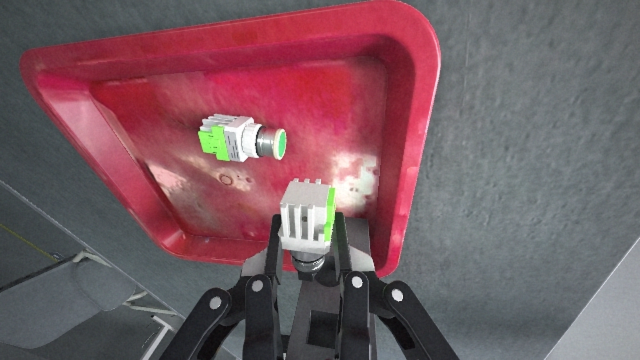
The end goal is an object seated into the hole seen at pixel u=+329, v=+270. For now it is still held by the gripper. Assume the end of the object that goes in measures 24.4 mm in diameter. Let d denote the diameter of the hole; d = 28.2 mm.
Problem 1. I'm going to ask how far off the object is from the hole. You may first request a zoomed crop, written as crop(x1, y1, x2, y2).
crop(230, 170, 420, 360)
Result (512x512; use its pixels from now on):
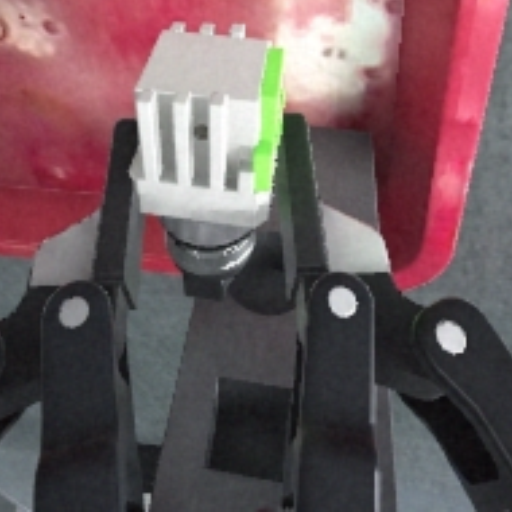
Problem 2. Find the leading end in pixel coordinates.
x=210, y=265
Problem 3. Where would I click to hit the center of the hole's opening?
x=267, y=270
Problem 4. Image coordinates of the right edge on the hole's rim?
x=312, y=273
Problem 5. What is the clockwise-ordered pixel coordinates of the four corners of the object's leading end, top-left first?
x=199, y=230, x=236, y=235, x=224, y=304, x=182, y=298
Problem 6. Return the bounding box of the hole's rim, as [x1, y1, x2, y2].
[222, 230, 312, 315]
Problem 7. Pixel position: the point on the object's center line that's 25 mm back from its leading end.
x=210, y=206
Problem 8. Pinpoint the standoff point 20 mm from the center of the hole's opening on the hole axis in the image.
x=271, y=231
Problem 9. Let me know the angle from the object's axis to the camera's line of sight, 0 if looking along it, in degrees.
33
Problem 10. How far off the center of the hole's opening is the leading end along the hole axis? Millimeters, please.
16.1 mm
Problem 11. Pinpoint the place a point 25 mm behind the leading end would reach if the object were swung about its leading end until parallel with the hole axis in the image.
x=210, y=209
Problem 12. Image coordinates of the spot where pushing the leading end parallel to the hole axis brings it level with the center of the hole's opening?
x=210, y=295
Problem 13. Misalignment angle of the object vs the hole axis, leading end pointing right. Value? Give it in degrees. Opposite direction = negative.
0
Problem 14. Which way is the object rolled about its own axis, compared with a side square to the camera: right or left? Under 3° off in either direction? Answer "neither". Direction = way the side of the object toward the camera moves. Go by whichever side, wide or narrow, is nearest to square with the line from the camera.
Left
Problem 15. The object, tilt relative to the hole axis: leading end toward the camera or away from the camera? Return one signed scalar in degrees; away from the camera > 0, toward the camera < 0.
-2
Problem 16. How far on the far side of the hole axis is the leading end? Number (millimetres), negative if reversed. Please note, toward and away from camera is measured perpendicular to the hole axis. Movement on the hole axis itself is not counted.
-9.2
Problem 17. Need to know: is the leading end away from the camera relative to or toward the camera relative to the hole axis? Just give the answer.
Toward
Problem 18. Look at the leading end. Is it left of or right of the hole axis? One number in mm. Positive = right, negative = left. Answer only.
-16.9
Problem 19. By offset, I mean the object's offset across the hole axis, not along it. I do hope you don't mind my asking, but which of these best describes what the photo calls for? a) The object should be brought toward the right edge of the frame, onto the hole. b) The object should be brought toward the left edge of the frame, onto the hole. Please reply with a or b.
a
